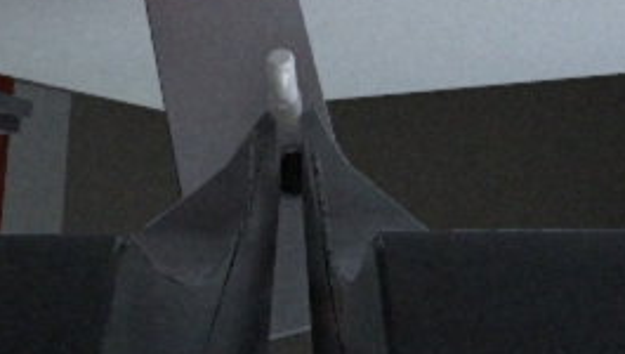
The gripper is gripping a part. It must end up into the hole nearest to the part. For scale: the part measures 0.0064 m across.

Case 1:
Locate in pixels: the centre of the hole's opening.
(294, 171)
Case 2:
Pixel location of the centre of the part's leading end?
(288, 124)
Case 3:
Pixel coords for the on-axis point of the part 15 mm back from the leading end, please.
(282, 79)
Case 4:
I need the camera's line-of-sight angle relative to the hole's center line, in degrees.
3.3°
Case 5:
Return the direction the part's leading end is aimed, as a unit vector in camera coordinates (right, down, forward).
[0.06, 0.70, 0.71]
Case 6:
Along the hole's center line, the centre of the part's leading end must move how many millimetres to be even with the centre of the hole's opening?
Hard to tell from nearly end-on: roughly 17 to 36 mm. A side view would settle it.
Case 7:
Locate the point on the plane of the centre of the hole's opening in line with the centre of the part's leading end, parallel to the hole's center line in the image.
(290, 138)
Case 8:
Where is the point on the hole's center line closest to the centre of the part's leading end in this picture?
(292, 163)
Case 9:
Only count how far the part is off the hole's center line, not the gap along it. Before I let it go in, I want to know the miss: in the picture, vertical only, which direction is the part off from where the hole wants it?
Up
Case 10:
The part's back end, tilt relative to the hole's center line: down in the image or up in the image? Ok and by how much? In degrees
up, 27.7°
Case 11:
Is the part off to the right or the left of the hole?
It's off to the left.
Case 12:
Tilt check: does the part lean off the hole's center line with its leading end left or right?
right
